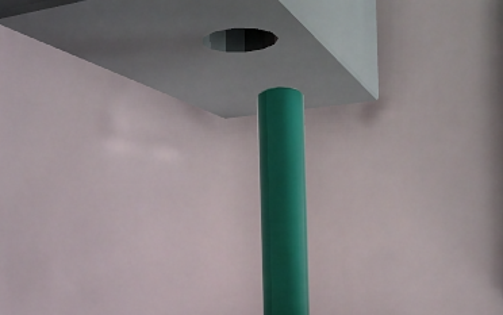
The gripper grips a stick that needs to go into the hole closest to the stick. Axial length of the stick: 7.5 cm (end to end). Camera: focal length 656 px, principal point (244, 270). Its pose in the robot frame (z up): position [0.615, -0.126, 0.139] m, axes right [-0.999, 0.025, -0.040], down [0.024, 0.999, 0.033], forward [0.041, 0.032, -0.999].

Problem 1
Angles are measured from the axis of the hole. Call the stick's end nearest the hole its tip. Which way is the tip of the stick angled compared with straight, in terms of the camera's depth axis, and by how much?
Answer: Away from the camera, 4°
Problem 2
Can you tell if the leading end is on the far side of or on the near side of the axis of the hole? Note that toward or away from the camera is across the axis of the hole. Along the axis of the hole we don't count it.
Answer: Near side
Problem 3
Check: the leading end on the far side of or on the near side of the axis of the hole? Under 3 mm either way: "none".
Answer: Near side
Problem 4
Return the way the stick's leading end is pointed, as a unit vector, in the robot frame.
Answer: [0.00, -1.00, -0.06]
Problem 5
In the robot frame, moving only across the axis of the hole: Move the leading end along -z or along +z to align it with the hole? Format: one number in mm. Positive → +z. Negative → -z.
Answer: -3.6
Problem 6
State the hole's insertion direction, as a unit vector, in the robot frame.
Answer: [0.01, -1.00, 0.00]
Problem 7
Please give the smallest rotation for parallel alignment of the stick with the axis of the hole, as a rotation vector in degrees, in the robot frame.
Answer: [-4, 0, 0]
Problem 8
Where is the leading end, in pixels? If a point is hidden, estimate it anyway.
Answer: (279, 92)
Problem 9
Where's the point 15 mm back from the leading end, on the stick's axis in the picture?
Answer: (283, 232)
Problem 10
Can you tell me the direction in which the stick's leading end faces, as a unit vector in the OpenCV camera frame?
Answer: [-0.03, -1.00, 0.03]
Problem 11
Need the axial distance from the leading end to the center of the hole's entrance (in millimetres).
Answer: 6.9
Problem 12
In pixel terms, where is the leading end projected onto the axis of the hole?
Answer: (242, 102)
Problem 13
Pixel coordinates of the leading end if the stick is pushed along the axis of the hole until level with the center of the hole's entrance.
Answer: (277, 28)
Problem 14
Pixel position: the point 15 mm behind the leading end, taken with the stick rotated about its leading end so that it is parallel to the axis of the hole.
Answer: (284, 232)
